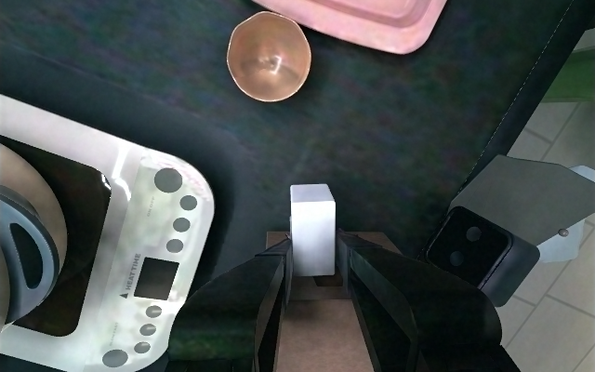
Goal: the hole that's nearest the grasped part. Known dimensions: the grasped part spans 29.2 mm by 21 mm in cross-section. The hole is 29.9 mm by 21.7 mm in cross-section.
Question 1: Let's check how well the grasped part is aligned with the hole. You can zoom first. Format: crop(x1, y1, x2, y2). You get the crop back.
crop(240, 170, 400, 330)
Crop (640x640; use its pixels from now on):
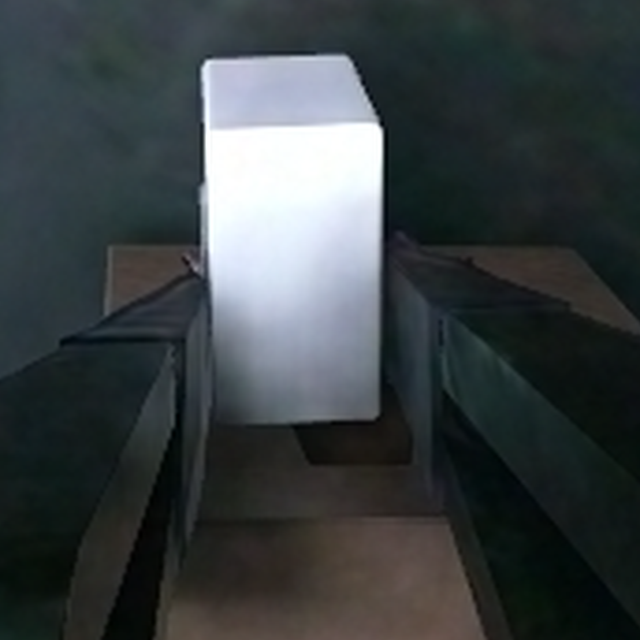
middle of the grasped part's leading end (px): (288, 361)
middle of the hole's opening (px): (369, 400)
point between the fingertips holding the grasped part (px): (289, 276)
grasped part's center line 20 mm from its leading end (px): (286, 216)
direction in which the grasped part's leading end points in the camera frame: [0.03, 0.96, 0.28]
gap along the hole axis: 5.2 mm
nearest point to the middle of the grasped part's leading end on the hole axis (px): (372, 363)
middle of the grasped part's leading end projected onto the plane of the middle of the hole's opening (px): (286, 398)
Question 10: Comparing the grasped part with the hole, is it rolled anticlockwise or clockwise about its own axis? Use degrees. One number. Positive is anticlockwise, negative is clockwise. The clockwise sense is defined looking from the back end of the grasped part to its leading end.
-2
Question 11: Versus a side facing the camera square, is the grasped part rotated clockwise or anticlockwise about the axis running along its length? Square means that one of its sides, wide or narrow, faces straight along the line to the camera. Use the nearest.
anticlockwise
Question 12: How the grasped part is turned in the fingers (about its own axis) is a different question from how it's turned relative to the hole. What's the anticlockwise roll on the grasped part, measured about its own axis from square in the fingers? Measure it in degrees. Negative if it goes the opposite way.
1
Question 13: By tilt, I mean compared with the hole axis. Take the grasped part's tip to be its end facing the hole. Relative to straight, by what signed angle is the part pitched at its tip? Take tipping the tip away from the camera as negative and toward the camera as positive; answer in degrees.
-3°
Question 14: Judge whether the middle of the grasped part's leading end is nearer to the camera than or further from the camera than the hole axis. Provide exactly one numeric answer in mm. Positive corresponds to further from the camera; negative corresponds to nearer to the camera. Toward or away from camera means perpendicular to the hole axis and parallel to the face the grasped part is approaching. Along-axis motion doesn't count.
-1.4
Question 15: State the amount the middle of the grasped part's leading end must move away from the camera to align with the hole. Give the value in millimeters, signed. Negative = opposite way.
1.4
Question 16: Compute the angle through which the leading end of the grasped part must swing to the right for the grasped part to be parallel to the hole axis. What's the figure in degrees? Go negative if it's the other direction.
-3
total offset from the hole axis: 10.7 mm
